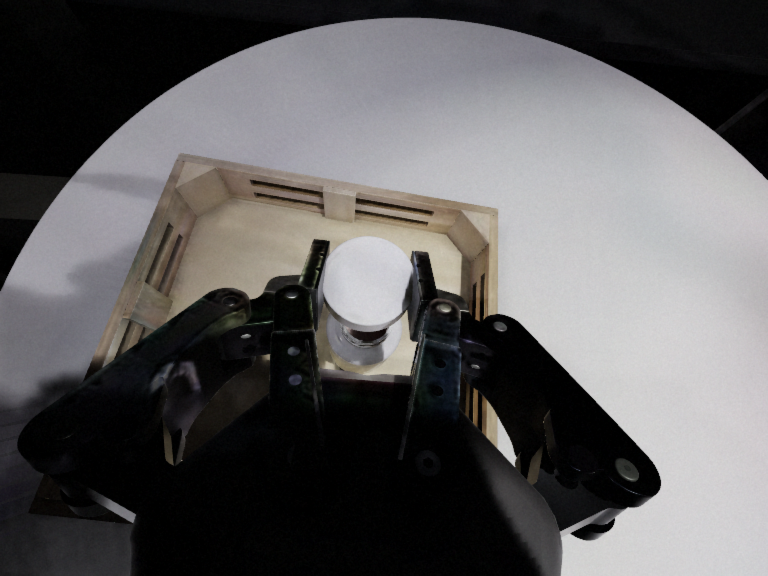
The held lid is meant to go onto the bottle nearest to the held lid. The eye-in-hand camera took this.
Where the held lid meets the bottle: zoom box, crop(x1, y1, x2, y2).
crop(270, 190, 490, 410)
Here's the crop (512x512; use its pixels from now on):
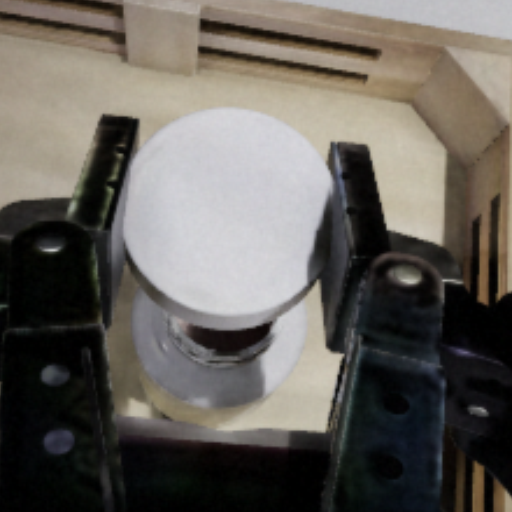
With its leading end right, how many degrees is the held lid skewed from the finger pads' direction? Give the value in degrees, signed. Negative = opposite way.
0
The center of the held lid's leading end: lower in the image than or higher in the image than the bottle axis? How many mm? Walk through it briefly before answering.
Leading end at (226, 226), bottle at (226, 297)
Gap along the axis ≈ 77.0 mm
Pushed straight on, it lands at (208, 319)
Its miss has a component of 22.9 px toward the bottom of the picture
Scale that way ≈ 3.44 px/mm
Offset = 22.9 / 3.44 = 6.7 mm
=> Lower, 6.7 mm
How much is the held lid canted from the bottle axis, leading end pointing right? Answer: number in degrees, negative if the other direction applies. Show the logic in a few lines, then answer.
Leading end at (226, 226)
10 mm back along its center line: (230, 208)
If it were straight, that would be at (230, 207)
The difference has a component of 0.4 px left
At about 5.57 px/mm, that's 0.4 / 5.57 = 0.1 mm
Its top leans asin(0.1 / 10) = 1° that way, so its leading end points right
=> 1
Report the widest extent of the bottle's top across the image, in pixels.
123 px
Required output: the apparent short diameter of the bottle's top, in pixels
117 px
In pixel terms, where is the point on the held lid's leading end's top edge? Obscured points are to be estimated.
(228, 130)
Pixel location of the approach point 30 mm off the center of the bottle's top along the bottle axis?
(234, 266)
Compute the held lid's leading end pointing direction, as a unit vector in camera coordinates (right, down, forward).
[-0.11, 0.31, 0.94]
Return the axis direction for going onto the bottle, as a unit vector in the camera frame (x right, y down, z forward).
[-0.11, 0.34, 0.93]
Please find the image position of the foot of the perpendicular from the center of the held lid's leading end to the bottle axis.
(253, 195)
